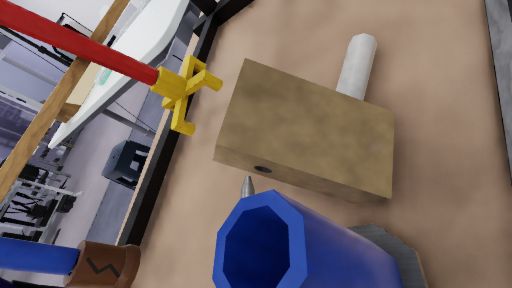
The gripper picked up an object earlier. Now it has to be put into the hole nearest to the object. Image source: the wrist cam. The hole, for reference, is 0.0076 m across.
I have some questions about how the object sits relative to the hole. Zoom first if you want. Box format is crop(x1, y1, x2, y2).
crop(210, 120, 310, 220)
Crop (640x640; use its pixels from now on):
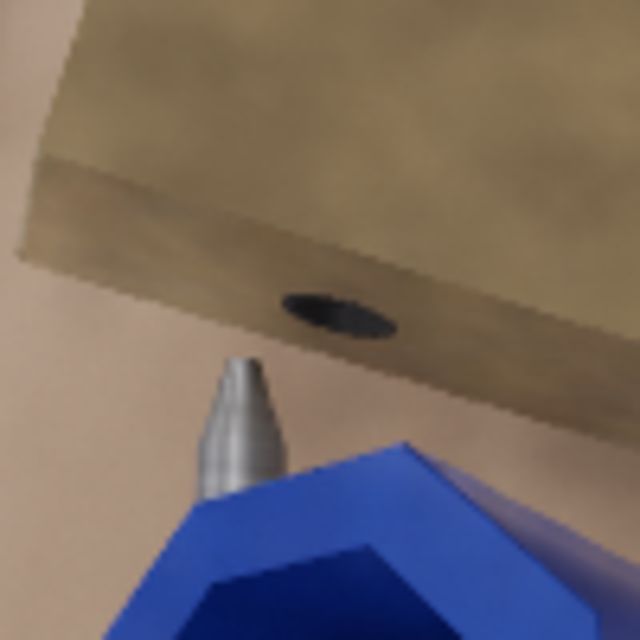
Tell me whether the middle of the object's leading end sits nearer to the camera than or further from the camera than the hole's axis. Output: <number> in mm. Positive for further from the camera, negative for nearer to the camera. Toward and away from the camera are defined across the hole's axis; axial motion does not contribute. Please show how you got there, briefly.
Leading end at (243, 360), hole at (338, 316)
Gap along the axis ≈ 3.1 mm
Pushed straight in, it lands at (253, 324)
Its miss has a component of 28.8 px further from the camera
Scale that way ≈ 3.54 px/mm
Offset = 28.8 / 3.54 = 8.1 mm
Answer: 8.1
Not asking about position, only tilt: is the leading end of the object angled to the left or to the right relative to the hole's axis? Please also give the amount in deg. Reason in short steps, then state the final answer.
Leading end at (243, 360)
10 mm back along its center line: (241, 488)
If it were straight, that would be at (210, 483)
The difference has a component of 31.1 px to the right
At about 12.96 px/mm, that's 31.1 / 12.96 = 2.4 mm
Its tail end leans asin(2.4 / 10) = 14° that way, so its leading end points to the left
Answer: left, 14°
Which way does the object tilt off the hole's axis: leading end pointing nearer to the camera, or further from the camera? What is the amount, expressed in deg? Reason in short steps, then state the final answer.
If it were straight, the object would be seen about 76° from end-on
It's seen about 79° from end-on
Its tail end leans 79 - 76 = 3° further from the camera, so its leading end points nearer to the camera
Answer: nearer, 3°
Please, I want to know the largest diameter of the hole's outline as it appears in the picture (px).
101 px
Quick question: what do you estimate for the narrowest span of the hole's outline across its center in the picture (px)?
28 px
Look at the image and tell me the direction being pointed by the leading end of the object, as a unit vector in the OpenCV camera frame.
[0.01, -0.95, 0.32]
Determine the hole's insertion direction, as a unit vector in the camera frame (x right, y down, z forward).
[0.24, -0.90, 0.37]
